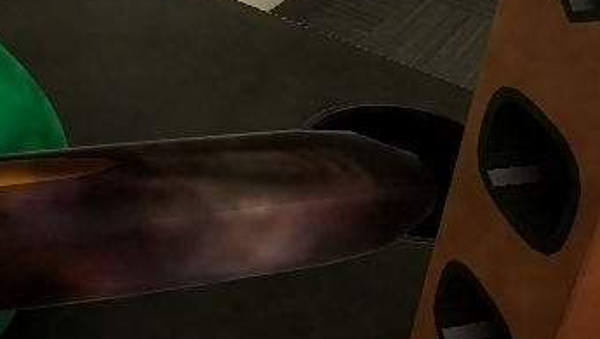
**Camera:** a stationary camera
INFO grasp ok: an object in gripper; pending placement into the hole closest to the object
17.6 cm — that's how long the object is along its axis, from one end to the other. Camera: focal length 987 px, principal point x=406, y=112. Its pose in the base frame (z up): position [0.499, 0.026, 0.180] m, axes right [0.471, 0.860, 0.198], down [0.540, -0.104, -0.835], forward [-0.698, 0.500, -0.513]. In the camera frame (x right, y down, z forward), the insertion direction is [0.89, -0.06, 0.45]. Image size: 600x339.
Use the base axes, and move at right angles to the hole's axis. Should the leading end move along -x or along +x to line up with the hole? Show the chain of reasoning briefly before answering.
Move down in the image ≈ -0.7 mm, along [0.63, -0.05, -0.77]
Move farther from the camera ≈ -5.5 mm, along [-0.77, 0.06, -0.64]
x: -0.7 × 0.63 + -5.5 × -0.77 = 3.8 mm
Final answer: +x
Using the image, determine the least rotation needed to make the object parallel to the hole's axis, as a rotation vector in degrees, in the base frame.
[3, 0, -3]
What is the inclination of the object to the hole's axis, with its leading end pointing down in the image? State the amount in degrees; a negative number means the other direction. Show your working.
Leading end at x=419, y=184
50 mm back along its center line: x=95, y=213
If it were straight, that would be at x=90, y=219
The difference has a component of 5.6 px up in the image
At about 7.52 px/mm, that's 5.6 / 7.52 = 0.7 mm
Its tail end leans asin(0.7 / 50) = 1° that way, so its leading end points down in the image
Final answer: +1
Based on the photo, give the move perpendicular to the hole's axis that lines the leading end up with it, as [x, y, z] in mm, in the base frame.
[3.8, -0.3, 4.0]
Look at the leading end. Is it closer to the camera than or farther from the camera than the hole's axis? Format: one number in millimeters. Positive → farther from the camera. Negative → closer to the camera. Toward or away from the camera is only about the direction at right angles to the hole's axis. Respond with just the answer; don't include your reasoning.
+5.5
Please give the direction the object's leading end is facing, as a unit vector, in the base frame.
[0.03, 1.00, -0.06]
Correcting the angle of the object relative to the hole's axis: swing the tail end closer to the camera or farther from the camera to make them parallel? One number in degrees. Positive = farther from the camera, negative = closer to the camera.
+4
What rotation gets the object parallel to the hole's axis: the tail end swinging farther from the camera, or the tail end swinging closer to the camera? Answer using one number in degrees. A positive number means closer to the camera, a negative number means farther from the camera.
-4
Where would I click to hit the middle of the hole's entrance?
x=524, y=168
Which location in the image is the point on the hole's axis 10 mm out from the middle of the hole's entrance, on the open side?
x=470, y=174
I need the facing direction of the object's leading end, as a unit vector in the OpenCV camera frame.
[0.86, -0.04, 0.51]
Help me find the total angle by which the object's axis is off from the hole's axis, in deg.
4
